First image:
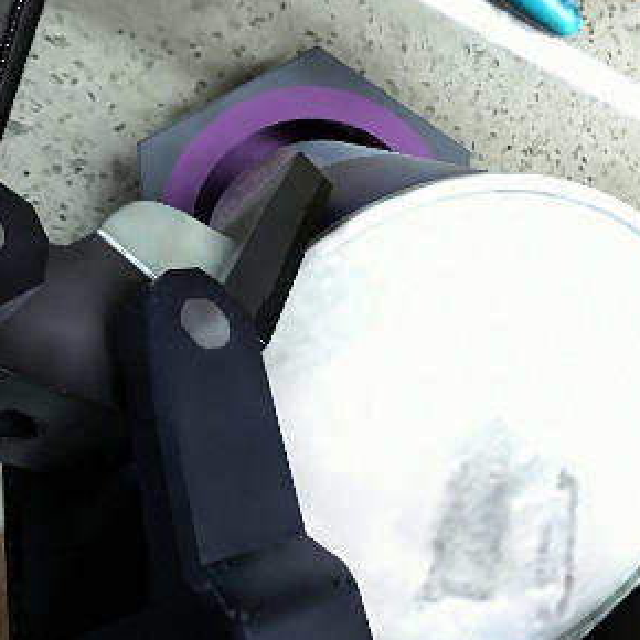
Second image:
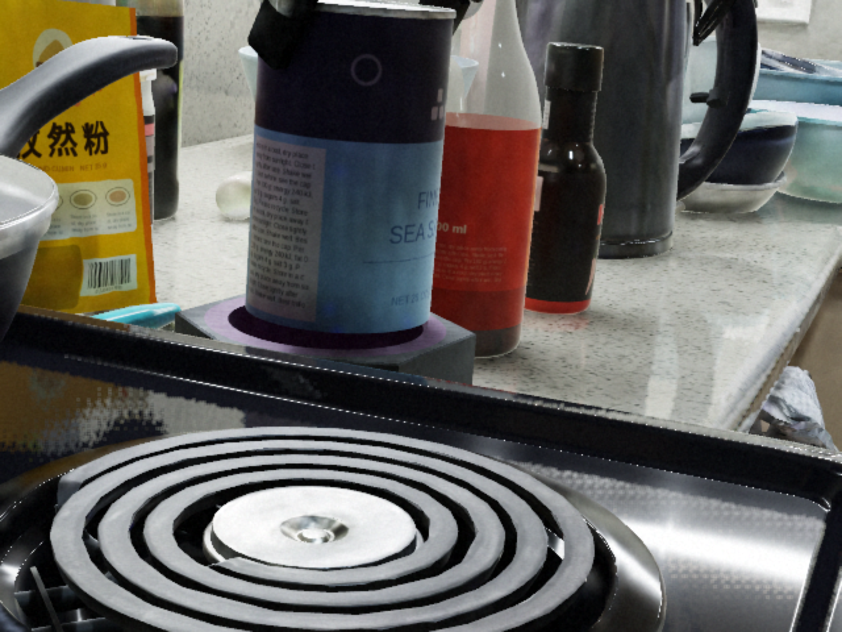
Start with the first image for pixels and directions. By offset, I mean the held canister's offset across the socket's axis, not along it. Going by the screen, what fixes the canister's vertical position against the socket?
Bring it higher

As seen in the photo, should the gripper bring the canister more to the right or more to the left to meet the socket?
It should bring it more to the left.

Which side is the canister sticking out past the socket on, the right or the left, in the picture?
right
